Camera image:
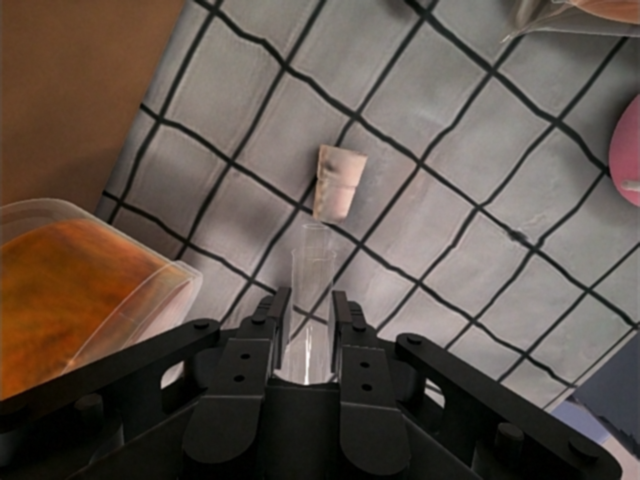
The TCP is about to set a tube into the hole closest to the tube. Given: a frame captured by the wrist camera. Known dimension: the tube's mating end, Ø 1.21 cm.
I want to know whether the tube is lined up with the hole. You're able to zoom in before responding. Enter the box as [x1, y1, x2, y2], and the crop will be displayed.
[240, 180, 390, 330]
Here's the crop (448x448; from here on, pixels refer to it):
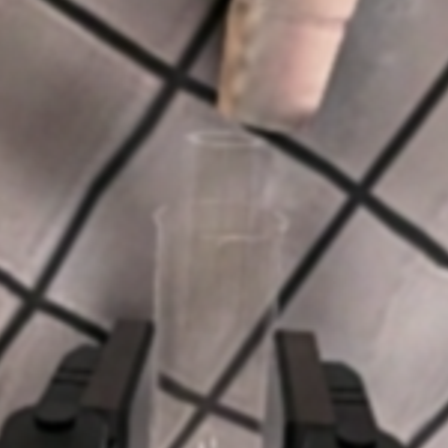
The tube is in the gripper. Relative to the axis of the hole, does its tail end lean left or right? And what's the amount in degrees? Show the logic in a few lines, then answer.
Leading end at (226, 139)
30 mm back along its center line: (215, 324)
If it were straight, that would be at (187, 316)
The difference has a component of 28.7 px right
At about 6.24 px/mm, that's 28.7 / 6.24 = 4.6 mm
Its tail end leans asin(4.6 / 30) = 9° that way, so its leading end points left
Answer: right, 9 deg
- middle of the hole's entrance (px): (263, 119)
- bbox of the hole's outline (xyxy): [221, 107, 305, 132]
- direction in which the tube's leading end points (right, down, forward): [0.06, -0.98, -0.21]
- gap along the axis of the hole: 3.7 mm
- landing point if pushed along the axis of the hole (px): (231, 116)
